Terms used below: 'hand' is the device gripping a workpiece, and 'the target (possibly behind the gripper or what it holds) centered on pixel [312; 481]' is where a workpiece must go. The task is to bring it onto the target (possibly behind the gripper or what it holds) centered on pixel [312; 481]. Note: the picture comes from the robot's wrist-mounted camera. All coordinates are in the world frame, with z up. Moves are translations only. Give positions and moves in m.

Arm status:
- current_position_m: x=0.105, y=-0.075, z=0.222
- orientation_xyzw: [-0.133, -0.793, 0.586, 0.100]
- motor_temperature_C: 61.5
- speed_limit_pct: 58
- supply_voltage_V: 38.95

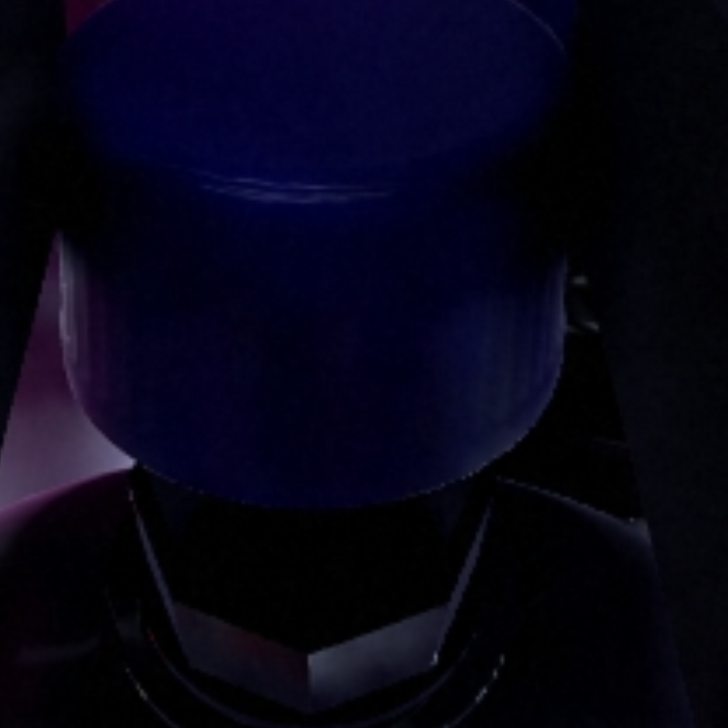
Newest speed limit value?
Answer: 58%
